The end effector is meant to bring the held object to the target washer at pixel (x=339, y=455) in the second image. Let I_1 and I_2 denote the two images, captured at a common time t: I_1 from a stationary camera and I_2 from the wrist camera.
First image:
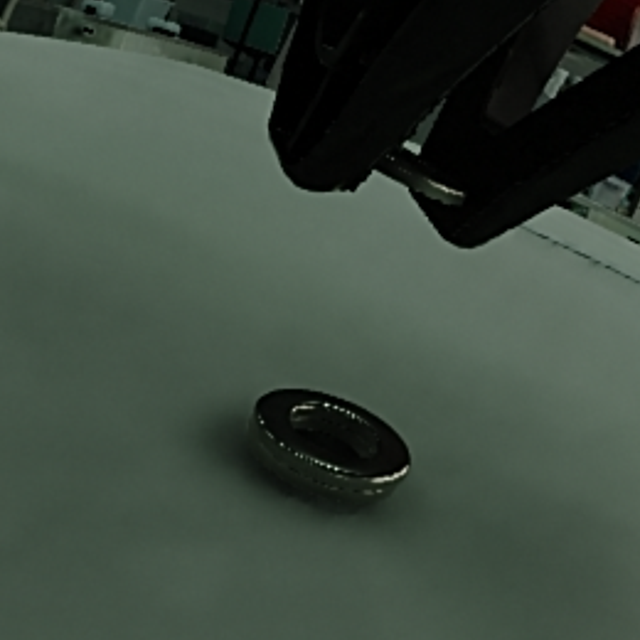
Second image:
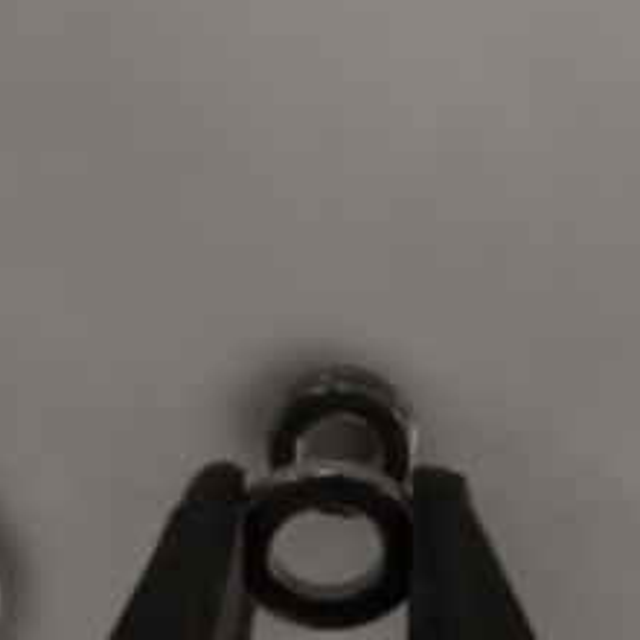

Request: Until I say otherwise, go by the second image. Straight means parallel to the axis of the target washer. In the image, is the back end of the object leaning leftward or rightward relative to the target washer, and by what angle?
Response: Rightward, 5°

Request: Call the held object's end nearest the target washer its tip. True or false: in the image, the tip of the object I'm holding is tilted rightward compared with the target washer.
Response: False

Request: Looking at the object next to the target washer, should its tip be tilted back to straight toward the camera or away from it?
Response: Its tip should be tilted back away from the camera.

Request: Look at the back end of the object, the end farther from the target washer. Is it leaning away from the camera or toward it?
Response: Away

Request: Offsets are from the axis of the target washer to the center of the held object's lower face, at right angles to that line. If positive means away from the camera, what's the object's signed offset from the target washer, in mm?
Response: -11.0 mm

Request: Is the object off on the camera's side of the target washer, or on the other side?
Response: the camera's side
